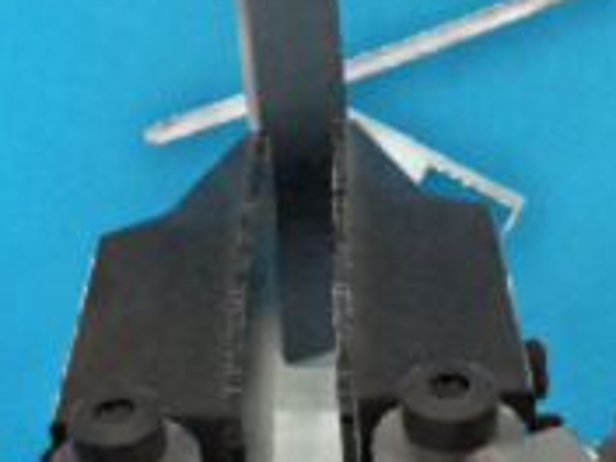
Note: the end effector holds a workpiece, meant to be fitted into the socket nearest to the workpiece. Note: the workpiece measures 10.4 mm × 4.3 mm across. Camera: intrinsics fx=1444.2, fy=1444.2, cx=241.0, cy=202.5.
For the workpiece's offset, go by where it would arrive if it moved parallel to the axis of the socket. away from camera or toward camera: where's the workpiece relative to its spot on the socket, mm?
away from camera, 5 mm
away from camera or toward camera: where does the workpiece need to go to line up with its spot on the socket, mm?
toward camera, 5 mm
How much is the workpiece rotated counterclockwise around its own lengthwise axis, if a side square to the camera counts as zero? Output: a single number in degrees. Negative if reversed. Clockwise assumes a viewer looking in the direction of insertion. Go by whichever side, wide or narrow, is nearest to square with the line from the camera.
20
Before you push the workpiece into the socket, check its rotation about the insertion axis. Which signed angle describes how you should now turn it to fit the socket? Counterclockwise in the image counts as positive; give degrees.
-26°
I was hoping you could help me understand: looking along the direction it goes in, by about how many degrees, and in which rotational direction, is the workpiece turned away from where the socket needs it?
26° counterclockwise
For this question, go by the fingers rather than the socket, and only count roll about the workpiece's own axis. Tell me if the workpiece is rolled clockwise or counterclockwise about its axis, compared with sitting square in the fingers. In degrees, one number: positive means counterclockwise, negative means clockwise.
23
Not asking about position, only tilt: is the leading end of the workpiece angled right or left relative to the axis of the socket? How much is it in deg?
Right, 3°
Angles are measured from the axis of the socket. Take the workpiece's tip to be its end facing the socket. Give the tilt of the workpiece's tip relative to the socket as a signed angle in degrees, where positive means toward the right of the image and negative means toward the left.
+3°
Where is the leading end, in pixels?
(320, 347)
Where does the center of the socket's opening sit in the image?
(298, 388)
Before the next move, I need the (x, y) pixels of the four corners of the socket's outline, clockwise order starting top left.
(236, 366), (367, 368), (365, 412), (227, 409)
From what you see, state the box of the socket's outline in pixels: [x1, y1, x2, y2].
[227, 366, 367, 412]
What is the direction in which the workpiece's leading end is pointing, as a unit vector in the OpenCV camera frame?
[0.11, 0.90, 0.43]
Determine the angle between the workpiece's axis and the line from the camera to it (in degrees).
59°
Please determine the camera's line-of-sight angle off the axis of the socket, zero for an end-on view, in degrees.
58°
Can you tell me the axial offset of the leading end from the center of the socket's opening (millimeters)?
2 mm
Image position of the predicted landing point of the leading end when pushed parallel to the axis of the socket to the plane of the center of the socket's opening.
(320, 364)
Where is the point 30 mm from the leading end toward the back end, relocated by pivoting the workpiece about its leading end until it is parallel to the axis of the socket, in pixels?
(311, 100)
